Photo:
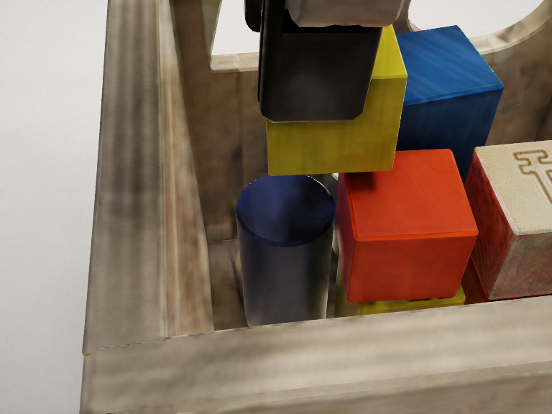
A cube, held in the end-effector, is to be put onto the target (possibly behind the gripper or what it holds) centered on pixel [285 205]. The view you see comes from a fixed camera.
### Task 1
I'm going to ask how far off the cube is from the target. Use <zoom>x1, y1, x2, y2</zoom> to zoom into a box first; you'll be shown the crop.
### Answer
<zoom>200, 90, 460, 350</zoom>
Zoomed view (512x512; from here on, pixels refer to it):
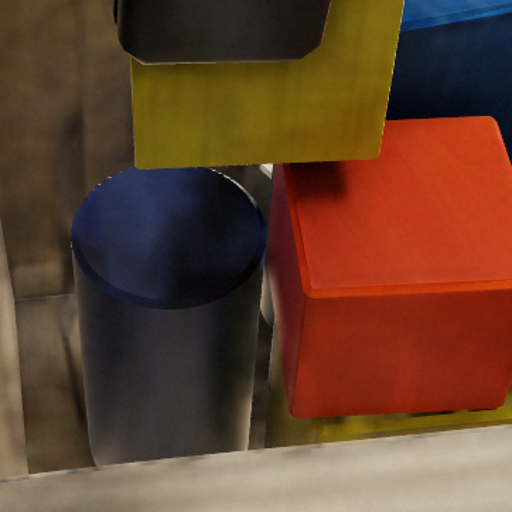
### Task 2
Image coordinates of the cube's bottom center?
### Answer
(246, 86)
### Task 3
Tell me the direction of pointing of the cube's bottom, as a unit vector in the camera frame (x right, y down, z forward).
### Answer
[0.03, 0.68, 0.74]
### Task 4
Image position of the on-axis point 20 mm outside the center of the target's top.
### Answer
(168, 130)
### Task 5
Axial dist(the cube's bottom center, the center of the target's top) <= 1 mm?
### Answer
no
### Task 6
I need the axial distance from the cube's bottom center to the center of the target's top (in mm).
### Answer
31.3 mm
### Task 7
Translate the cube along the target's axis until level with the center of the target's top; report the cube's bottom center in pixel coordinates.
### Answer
(236, 246)
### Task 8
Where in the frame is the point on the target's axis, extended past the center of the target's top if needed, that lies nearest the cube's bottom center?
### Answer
(168, 67)
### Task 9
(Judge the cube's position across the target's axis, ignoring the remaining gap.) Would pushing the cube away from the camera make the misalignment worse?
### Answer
No
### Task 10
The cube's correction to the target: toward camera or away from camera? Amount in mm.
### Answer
Away from camera, 3.2 mm.
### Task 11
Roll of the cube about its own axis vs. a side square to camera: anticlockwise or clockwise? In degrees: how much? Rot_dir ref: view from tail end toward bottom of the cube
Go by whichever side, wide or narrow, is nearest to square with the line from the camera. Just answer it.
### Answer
anticlockwise, 6.8°
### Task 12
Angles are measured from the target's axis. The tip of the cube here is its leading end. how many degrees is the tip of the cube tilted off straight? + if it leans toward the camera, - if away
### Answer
+1.5°
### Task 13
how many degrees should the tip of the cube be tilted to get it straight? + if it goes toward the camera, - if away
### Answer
-1.5°
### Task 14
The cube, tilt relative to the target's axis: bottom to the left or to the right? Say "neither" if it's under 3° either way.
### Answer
neither
